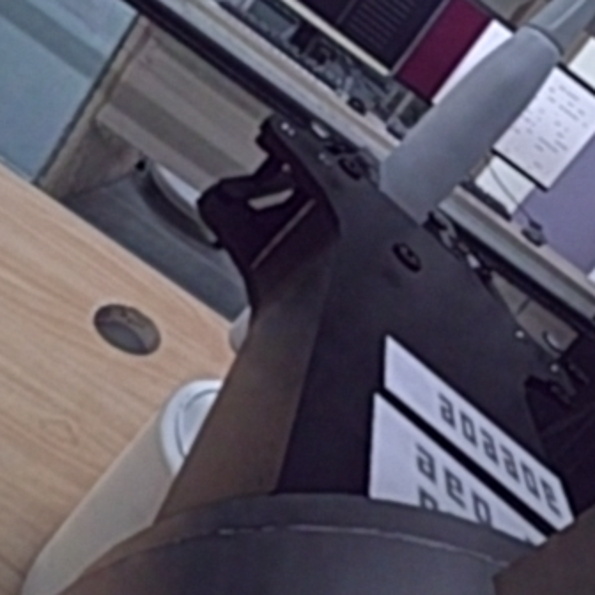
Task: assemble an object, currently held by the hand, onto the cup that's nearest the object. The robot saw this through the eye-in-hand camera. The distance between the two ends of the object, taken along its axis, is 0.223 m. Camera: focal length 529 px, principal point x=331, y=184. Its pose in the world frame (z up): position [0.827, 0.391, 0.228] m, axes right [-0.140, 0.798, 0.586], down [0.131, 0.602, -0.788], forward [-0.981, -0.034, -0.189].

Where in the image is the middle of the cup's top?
x=242, y=447
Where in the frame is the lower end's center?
x=252, y=352
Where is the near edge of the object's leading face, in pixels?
x=240, y=364
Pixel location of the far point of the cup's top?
x=271, y=405
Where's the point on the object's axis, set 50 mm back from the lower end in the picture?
x=345, y=253
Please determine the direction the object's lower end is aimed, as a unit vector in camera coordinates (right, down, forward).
[-0.66, 0.73, 0.16]
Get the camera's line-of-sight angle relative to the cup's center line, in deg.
53 deg
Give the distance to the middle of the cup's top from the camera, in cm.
21.9 cm
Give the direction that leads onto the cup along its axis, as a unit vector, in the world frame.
[0.00, 0.00, -1.00]
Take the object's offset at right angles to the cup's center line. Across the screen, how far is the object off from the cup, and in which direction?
18.3 mm to the left
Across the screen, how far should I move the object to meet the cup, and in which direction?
18.3 mm to the right
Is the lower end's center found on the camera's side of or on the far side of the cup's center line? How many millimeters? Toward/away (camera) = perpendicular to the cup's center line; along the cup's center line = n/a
Far side, 0.1 mm
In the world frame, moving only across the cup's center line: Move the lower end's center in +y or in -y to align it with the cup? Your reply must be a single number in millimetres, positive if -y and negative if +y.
-18.3
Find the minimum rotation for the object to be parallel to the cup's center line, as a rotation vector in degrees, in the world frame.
[5, 2, 0]
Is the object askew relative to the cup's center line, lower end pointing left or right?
Left
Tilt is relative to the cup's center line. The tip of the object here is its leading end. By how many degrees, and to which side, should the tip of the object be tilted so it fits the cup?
5° to the right
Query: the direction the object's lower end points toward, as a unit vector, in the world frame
[0.03, -0.09, -1.00]
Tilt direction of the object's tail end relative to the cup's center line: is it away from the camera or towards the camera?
Away
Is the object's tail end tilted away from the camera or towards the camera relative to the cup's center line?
Away
